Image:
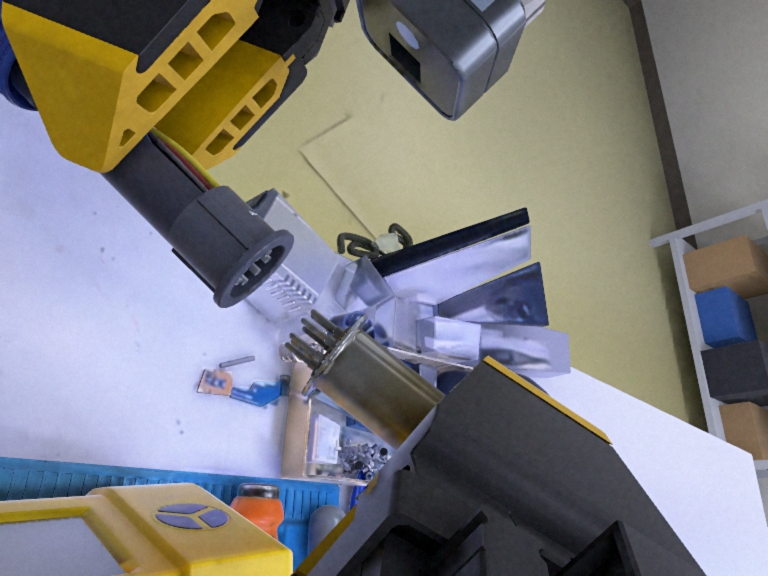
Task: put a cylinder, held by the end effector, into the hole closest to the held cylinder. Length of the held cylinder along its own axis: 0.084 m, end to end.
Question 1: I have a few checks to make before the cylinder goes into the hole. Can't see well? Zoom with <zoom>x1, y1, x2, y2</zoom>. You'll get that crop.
<zoom>160, 170, 450, 460</zoom>
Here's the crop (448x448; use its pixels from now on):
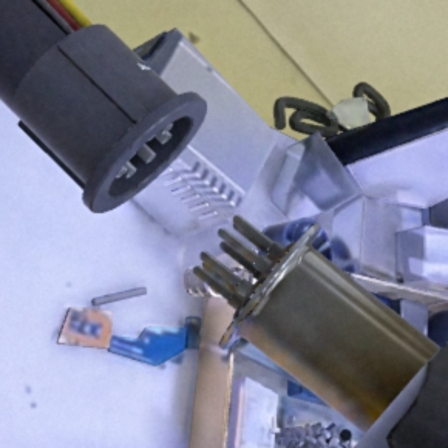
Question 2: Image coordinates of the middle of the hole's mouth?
(151, 157)
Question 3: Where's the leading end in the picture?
(215, 242)
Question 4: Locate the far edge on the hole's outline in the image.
(160, 167)
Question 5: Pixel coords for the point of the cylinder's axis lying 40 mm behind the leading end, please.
(385, 376)
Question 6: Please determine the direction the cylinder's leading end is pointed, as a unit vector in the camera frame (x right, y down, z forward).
[-0.79, -0.61, 0.07]
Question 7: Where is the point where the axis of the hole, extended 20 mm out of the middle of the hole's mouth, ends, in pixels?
(225, 231)
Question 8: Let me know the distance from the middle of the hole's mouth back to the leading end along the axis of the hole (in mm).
20.4 mm
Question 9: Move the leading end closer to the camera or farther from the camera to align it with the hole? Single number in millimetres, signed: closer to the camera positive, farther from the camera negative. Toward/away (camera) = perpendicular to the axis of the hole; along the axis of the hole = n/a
-1.7
